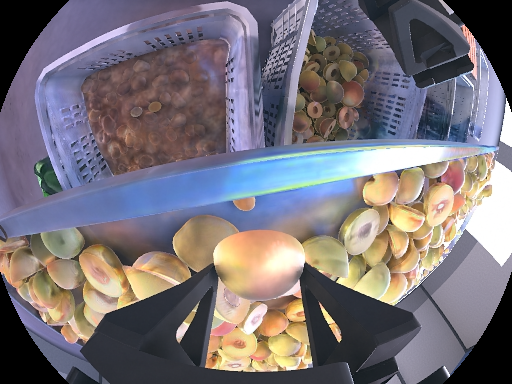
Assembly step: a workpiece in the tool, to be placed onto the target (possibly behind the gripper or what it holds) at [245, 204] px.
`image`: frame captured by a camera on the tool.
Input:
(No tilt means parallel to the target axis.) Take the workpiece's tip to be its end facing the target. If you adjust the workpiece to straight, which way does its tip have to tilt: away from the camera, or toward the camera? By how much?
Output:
Away from the camera, 2.3 degrees
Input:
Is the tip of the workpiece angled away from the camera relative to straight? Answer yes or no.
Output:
no
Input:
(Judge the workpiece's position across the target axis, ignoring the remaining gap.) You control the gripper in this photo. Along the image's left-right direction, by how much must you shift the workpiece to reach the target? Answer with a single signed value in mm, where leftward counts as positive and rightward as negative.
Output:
-3.1 mm
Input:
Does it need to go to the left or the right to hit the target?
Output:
right
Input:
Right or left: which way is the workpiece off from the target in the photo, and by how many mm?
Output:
Left, 3.1 mm
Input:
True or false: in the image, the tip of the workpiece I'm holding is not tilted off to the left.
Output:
True
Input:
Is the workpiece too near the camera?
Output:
No
